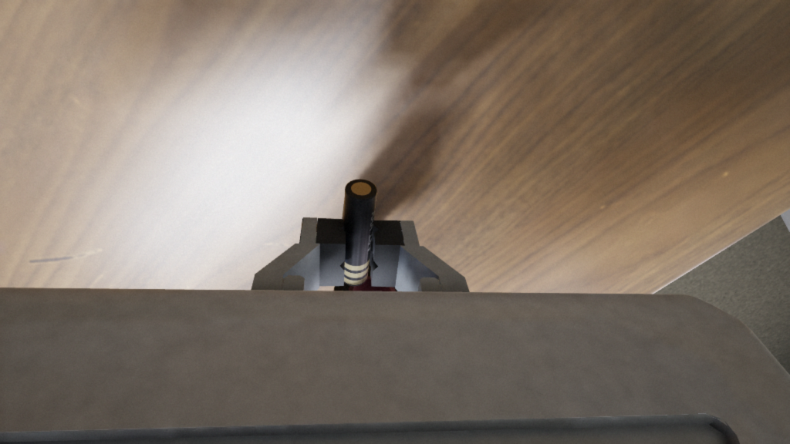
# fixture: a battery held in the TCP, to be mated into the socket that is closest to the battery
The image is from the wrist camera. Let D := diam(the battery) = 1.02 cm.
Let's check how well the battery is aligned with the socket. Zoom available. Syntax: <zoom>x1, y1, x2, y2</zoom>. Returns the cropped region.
<zoom>260, 170, 410, 320</zoom>
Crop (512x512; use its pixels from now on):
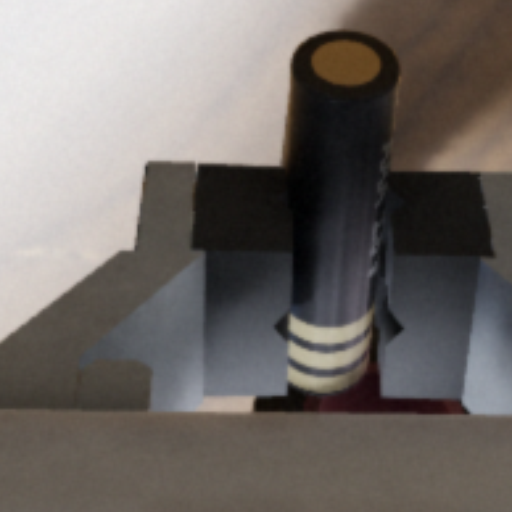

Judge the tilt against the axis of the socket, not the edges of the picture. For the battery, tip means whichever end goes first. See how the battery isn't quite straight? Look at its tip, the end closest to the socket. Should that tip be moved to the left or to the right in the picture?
Left

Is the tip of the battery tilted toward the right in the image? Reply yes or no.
yes

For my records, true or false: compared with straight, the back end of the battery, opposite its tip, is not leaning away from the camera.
True

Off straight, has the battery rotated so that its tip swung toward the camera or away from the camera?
Away from the camera

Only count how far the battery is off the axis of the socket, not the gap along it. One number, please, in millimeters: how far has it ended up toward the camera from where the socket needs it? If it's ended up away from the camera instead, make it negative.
-3 mm

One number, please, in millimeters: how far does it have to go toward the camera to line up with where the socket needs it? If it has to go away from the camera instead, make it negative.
+3 mm

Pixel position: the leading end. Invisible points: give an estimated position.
[321, 367]

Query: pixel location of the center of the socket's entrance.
[385, 417]

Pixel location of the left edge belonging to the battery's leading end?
[275, 361]

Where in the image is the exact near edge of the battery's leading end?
[314, 403]

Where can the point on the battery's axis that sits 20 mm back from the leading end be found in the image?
[331, 244]

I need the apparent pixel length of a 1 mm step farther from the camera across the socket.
6.1

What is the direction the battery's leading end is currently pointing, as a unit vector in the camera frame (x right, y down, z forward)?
[-0.11, 0.71, 0.69]

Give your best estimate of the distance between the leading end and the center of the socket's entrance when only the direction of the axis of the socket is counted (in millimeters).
3

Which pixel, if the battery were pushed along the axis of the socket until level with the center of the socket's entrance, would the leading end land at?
[318, 386]
